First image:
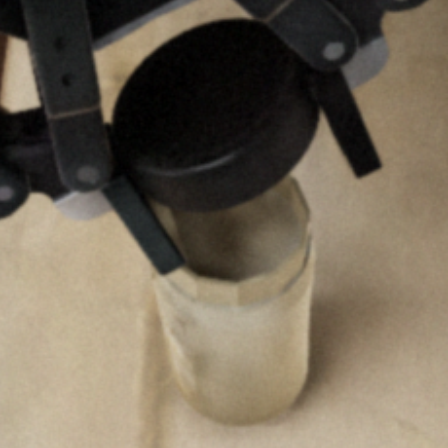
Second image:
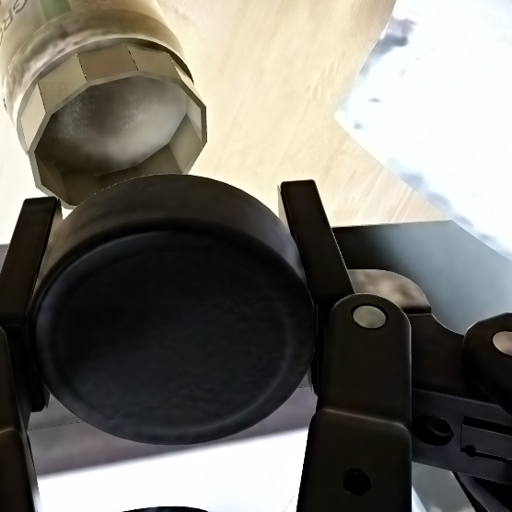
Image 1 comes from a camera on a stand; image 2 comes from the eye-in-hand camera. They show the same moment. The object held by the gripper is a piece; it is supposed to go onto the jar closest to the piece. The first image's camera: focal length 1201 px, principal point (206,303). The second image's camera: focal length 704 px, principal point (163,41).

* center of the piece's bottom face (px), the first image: (226,134)
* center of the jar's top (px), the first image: (231,217)
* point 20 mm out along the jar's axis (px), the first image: (230,177)
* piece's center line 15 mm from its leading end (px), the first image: (202,92)
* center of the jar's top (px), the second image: (121,147)
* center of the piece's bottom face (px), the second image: (171,283)
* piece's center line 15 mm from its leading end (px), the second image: (172,344)
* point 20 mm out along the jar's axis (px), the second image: (145,210)
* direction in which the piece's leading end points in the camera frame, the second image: [0.01, -0.35, 0.94]
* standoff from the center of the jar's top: 39.1 mm
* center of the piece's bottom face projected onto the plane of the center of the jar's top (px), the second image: (119,145)
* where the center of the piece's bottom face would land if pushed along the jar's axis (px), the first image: (229,216)

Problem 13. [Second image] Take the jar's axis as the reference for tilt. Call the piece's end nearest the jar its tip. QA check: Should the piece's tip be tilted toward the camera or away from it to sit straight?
The tip should be tilted 18° toward the camera.

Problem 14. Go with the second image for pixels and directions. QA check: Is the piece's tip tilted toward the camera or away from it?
The tip is tilted 18° away from the camera.

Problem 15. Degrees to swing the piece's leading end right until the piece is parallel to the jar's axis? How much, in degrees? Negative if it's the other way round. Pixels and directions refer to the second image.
-14

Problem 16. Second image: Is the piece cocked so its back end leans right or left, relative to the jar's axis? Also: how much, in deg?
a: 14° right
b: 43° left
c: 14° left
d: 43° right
c

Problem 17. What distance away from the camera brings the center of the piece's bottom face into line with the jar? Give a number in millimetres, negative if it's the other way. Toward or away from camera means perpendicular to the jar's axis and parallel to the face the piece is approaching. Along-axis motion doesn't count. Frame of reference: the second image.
0.6

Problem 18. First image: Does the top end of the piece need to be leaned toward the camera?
Yes

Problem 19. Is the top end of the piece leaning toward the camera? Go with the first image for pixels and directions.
No

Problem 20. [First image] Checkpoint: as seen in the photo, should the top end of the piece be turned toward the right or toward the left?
right

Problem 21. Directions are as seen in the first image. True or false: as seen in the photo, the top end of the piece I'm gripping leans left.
True
